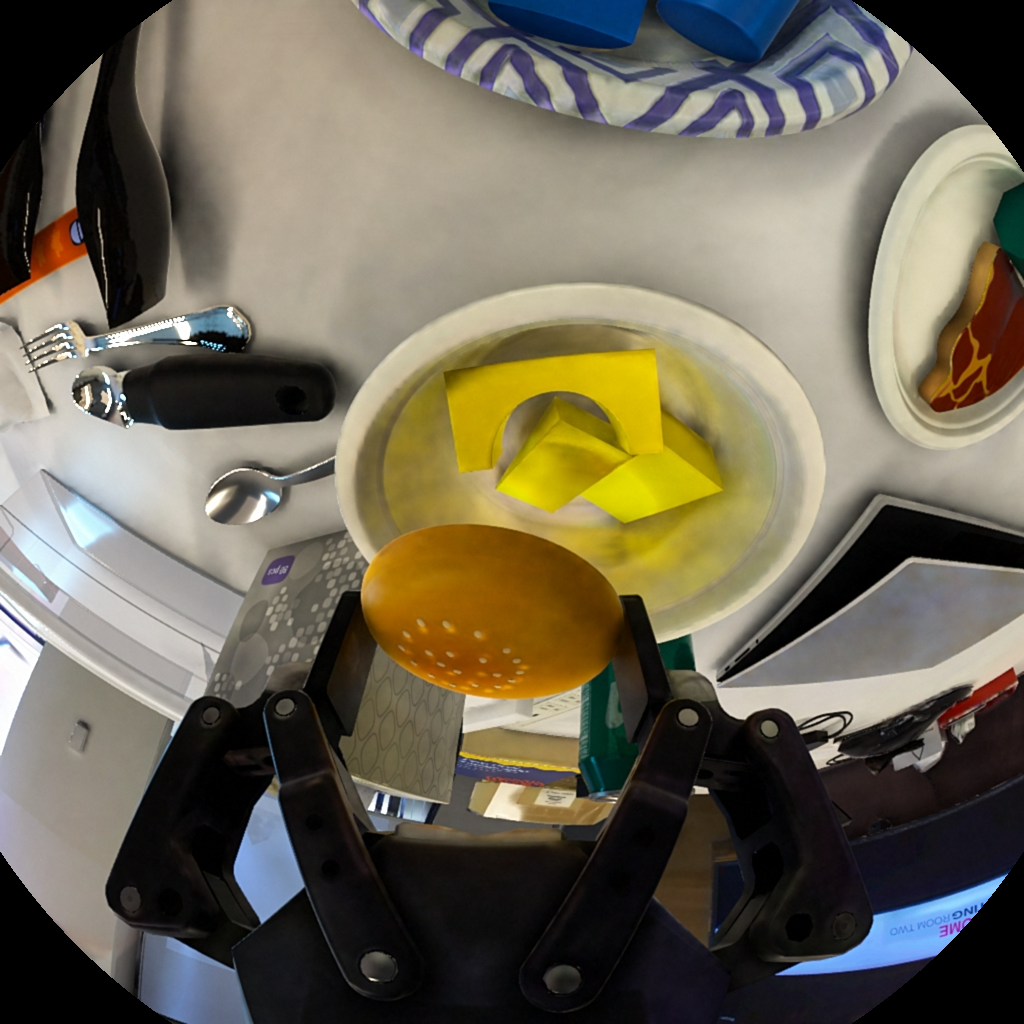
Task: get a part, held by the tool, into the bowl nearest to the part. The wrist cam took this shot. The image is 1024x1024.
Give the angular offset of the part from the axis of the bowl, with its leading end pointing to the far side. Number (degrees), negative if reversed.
+2.7
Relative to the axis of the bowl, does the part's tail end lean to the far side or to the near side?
Near side
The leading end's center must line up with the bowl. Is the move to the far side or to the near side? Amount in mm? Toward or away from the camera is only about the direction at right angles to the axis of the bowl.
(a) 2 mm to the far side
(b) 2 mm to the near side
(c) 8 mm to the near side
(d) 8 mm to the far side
c
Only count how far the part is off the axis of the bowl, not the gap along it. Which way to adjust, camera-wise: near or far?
Near.
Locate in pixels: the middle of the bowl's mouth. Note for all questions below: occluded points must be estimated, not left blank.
[582, 541]
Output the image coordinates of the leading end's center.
[491, 613]
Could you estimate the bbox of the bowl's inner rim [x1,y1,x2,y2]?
[357, 319, 802, 642]
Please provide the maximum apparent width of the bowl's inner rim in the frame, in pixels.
445
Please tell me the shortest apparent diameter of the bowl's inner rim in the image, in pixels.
322
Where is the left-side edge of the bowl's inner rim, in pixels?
[363, 525]
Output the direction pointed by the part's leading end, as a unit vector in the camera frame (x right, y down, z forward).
[0.10, -0.69, 0.72]
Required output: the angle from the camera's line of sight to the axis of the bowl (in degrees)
50.3
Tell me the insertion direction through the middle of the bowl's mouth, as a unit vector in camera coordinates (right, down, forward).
[0.10, -0.72, 0.68]
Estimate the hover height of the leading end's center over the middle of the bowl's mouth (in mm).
23
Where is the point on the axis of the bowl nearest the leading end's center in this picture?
[582, 606]
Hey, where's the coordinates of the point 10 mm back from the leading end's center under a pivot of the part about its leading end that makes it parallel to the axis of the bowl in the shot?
[487, 644]
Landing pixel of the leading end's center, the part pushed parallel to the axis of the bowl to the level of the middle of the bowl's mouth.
[500, 551]
